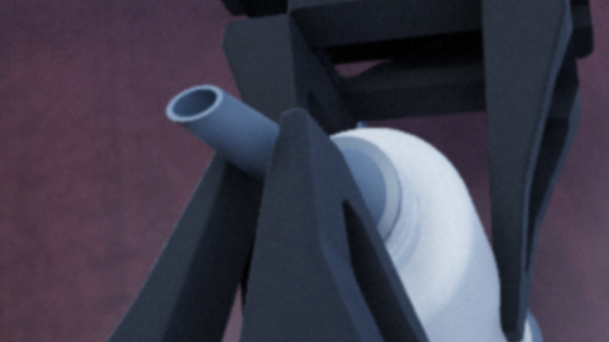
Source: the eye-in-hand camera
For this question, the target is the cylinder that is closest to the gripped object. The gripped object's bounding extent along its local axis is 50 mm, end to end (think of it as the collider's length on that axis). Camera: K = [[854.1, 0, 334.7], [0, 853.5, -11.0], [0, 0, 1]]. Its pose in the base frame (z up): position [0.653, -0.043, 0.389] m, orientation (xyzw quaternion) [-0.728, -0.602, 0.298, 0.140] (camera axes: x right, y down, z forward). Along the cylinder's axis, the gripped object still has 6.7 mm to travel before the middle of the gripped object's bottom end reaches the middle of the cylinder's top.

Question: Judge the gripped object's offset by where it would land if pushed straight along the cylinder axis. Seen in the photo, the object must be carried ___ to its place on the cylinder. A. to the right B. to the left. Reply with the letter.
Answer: B

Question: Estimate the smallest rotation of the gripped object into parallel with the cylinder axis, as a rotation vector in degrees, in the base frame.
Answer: [-8, -4, 0]

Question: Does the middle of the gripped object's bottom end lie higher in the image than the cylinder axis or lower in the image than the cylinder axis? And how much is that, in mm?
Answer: 3.2 mm lower

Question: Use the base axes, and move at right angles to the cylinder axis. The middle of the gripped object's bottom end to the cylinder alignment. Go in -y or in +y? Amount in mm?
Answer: 1.4 mm -y

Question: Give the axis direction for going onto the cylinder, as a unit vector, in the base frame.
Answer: [0.00, 0.00, -1.00]

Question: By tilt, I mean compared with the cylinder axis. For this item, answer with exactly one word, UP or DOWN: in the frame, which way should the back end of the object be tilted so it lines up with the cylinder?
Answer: UP

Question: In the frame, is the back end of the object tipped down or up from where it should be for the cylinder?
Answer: down

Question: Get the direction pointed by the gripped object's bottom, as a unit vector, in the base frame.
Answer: [-0.07, 0.15, -0.99]
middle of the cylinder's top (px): [339, 198]
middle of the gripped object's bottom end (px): [339, 200]
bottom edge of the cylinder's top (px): [340, 268]
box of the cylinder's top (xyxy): [274, 134, 408, 268]
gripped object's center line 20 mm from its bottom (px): [288, 166]
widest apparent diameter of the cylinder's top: 140 px
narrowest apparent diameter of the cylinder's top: 125 px
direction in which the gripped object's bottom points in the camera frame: [0.40, 0.46, 0.79]
